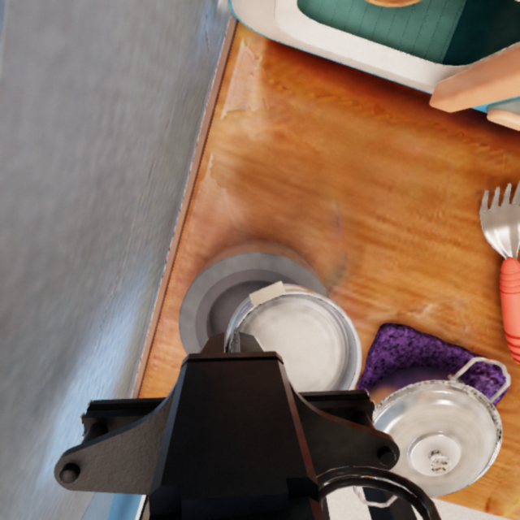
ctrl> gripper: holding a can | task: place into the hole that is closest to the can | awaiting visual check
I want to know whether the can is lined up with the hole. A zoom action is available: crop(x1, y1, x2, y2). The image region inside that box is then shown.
crop(120, 190, 400, 470)
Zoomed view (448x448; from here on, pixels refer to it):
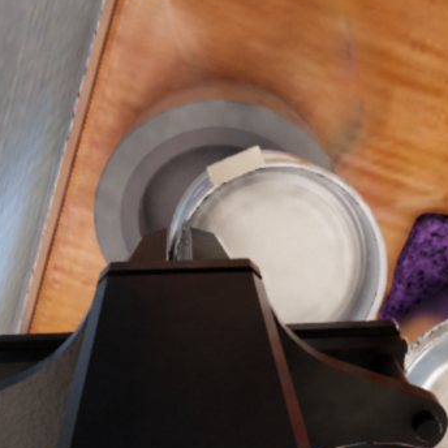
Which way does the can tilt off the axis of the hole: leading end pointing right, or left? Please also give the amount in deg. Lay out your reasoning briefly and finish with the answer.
Leading end at (263, 243)
30 mm back along its center line: (278, 268)
If it were straight, that would be at (267, 291)
The difference has a component of 10.5 px right
At about 3.34 px/mm, that's 10.5 / 3.34 = 3.1 mm
Its tail end leans asin(3.1 / 30) = 6° that way, so its leading end points left
So: 6° left
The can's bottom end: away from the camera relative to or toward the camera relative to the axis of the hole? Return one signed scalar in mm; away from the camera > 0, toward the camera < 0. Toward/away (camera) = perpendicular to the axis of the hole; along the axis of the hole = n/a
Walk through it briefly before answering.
Leading end at (263, 243), hole at (218, 221)
Gap along the axis ≈ 37.6 mm
Pushed straight in, it lands at (258, 199)
Its miss has a component of 21.2 px toward the camera
Scale that way ≈ 2.21 px/mm
Offset = 21.2 / 2.21 = 9.6 mm
So: -9.6
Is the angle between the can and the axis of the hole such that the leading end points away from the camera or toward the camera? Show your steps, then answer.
Leading end at (263, 243)
30 mm back along its center line: (278, 268)
If it were straight, that would be at (267, 291)
The difference has a component of 21.4 px toward the camera
At about 2.95 px/mm, that's 21.4 / 2.95 = 7.3 mm
Its tail end leans asin(7.3 / 30) = 14° that way, so its leading end points away from the camera
So: away
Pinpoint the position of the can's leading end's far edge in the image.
(267, 336)
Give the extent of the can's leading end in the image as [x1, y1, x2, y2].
[169, 150, 354, 335]
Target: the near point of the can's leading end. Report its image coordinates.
(258, 150)
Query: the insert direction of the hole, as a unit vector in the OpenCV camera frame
[0.02, -0.27, 0.96]
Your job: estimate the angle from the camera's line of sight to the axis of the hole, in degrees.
26
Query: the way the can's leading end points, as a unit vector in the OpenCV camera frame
[-0.08, -0.02, 1.00]
